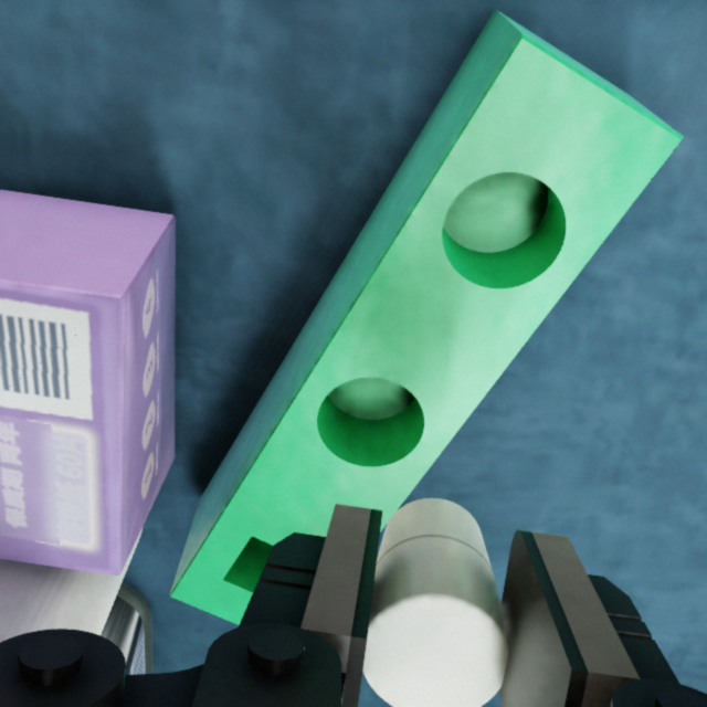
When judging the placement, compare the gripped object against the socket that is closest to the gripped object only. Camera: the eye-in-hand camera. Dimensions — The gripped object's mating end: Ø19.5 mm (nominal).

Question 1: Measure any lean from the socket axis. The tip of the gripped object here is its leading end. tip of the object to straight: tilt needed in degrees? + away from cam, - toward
-10°
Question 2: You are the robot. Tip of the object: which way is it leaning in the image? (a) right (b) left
a
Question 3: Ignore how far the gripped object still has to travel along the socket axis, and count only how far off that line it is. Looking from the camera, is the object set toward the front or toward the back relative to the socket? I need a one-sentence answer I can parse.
It is set toward the back.
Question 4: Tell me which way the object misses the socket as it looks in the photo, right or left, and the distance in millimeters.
Right, 11 millimeters
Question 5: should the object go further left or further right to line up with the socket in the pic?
further left
